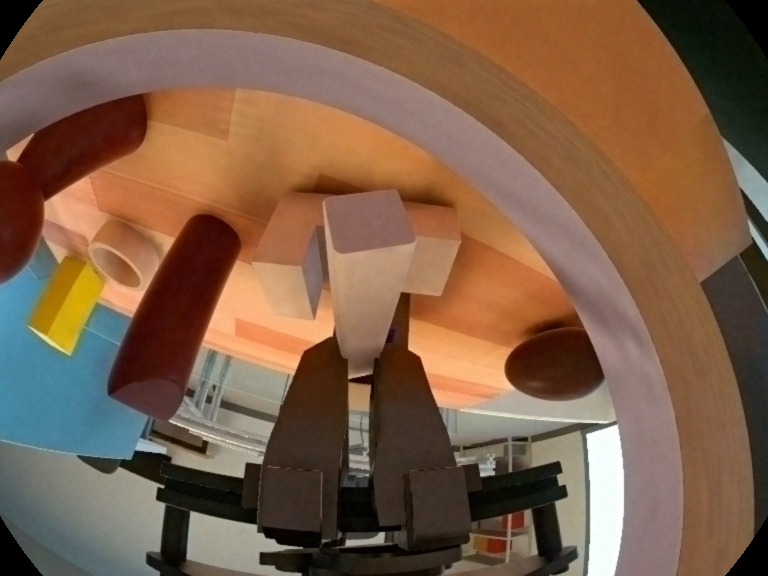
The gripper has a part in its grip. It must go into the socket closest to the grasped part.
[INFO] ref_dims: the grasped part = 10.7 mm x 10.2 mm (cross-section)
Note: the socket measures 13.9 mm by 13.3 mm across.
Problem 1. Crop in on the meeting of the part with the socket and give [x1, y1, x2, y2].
[290, 270, 450, 430]
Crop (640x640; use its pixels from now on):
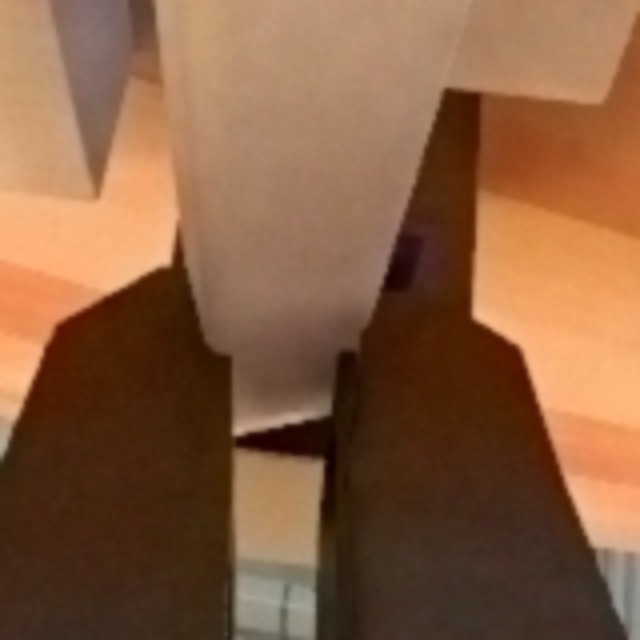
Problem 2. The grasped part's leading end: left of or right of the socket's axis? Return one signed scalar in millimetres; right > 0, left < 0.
-5.2
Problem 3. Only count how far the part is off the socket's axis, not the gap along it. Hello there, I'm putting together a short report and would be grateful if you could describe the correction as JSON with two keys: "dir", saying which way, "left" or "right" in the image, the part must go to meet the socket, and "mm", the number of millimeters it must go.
{"dir": "right", "mm": 5.2}
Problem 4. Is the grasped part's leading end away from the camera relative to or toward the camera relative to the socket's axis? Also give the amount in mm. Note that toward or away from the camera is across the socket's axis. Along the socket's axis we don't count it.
Toward, 9.3 mm
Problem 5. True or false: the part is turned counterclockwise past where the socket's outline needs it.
True
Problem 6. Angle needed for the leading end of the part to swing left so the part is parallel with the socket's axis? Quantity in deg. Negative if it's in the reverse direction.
0
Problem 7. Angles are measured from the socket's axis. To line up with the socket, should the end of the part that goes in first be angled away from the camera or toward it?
toward
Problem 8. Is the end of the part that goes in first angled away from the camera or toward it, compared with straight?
away
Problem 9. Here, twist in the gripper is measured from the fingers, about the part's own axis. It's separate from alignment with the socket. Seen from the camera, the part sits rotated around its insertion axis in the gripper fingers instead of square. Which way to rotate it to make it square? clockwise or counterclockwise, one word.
clockwise
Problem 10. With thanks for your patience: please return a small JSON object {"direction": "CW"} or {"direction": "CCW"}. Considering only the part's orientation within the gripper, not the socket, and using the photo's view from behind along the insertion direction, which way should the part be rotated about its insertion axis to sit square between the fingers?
{"direction": "CW"}
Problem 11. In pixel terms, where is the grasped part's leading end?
(268, 368)
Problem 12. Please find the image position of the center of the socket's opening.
(343, 293)
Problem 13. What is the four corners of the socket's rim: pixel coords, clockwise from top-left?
(273, 217), (426, 236), (416, 372), (254, 352)
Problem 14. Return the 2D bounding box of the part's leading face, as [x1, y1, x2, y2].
[191, 298, 346, 440]
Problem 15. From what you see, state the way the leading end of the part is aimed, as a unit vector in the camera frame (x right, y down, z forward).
[-0.10, 0.48, 0.87]
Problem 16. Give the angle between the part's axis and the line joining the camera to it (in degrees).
15°
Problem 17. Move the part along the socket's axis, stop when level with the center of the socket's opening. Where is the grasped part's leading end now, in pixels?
(267, 381)
